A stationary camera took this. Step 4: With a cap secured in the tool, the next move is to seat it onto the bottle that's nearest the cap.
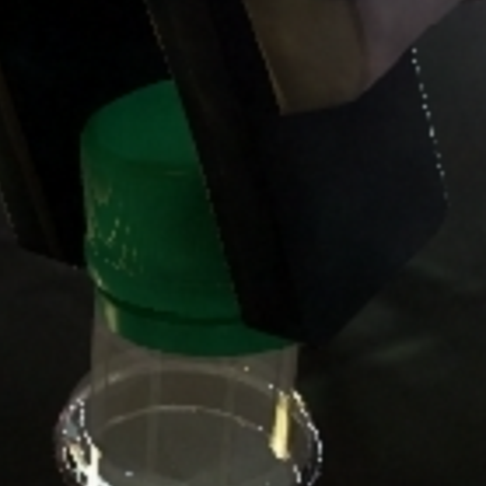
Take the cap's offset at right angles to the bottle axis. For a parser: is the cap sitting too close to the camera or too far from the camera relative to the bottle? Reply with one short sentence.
It is too close to the camera.
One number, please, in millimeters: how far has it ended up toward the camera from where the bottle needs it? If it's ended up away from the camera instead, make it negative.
+3.4 mm
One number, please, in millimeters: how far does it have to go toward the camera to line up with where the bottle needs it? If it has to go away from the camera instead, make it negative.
-3.4 mm
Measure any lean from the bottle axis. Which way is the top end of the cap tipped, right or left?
It's tipped left.
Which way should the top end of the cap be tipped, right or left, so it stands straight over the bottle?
It should be tipped right.
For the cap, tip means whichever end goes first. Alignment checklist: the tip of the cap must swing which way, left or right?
left
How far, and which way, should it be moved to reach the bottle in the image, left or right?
3.1 mm left
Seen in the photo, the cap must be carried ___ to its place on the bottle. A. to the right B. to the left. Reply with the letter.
B
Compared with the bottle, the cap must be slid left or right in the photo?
Left
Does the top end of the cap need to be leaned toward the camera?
Yes
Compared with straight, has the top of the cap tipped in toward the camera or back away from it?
It has tipped 9 degrees back away from the camera.
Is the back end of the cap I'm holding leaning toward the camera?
No.
